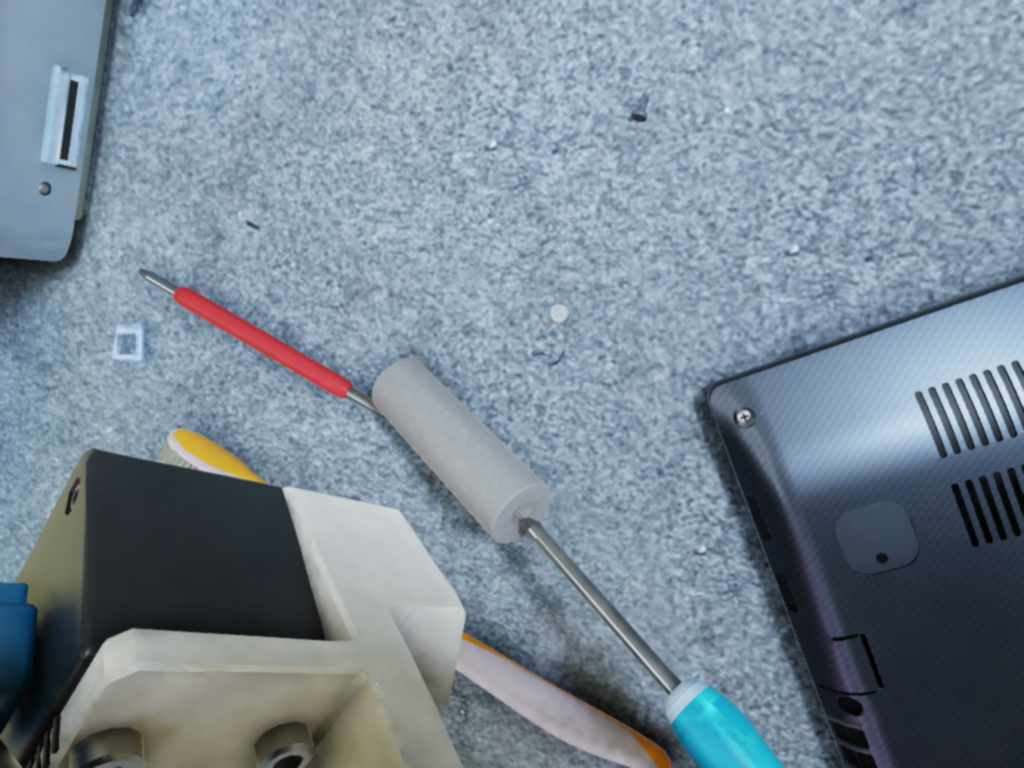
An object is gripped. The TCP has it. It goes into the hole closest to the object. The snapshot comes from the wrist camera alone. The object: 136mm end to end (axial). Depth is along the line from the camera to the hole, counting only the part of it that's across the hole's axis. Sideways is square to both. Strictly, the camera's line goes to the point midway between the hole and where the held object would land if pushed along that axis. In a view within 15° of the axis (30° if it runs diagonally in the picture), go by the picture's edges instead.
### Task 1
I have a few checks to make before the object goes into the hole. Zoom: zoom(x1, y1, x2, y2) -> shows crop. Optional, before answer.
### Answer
zoom(480, 500, 610, 630)
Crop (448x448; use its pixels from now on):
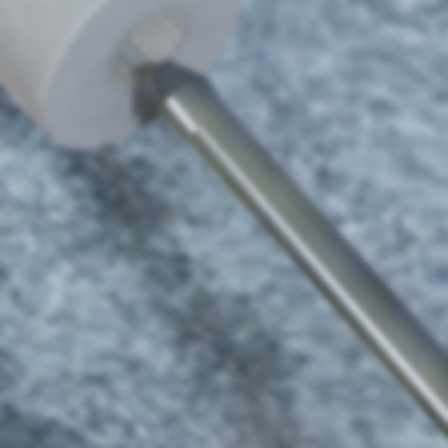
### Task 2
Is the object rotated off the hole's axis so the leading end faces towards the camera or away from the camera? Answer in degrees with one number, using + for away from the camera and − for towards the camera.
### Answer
-3
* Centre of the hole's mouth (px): (146, 50)
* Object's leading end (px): (159, 69)
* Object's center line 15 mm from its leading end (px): (294, 218)
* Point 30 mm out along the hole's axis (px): (429, 345)
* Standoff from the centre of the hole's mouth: 2.1 mm
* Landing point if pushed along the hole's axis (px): (141, 50)
